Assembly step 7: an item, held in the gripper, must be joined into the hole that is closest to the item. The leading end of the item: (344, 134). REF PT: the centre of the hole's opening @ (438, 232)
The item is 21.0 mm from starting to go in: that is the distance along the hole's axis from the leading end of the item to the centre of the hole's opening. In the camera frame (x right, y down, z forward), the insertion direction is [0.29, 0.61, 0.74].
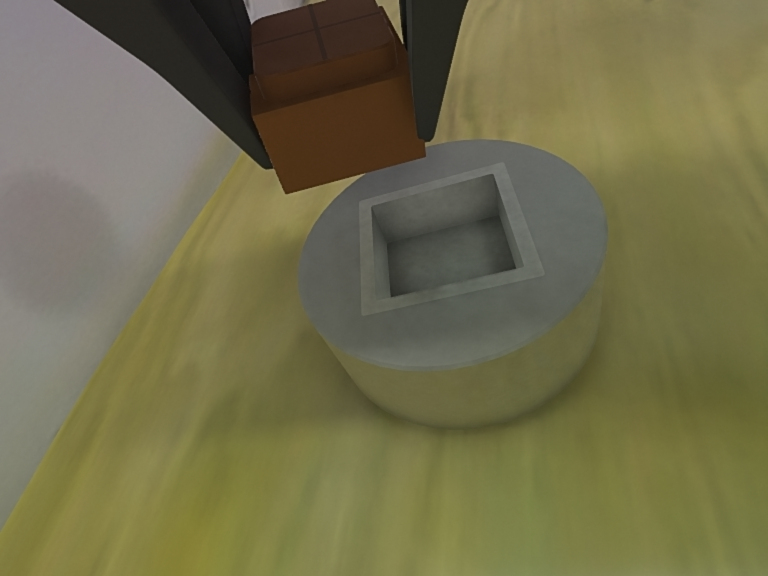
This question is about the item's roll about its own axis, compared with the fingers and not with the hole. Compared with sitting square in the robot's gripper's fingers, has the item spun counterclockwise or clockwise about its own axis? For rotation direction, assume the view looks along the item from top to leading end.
counterclockwise

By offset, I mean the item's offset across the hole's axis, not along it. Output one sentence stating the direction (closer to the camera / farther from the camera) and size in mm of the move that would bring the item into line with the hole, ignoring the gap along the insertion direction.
Move it 20.5 mm closer to the camera.

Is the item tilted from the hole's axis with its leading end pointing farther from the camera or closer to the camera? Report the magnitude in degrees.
farther, 4 degrees

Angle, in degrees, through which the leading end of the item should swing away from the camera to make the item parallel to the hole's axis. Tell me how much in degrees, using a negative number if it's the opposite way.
-4

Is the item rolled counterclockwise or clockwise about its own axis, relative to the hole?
counterclockwise

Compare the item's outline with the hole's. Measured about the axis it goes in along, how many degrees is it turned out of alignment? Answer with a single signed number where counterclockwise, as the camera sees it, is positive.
+9 degrees

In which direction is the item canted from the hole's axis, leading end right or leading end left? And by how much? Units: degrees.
left, 7 degrees

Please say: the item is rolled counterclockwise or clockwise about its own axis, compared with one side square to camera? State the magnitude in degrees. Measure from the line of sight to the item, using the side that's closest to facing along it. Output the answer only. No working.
counterclockwise, 1 degree
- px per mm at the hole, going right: 4.2
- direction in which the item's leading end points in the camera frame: [0.16, 0.60, 0.79]
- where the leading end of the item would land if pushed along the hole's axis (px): (371, 201)
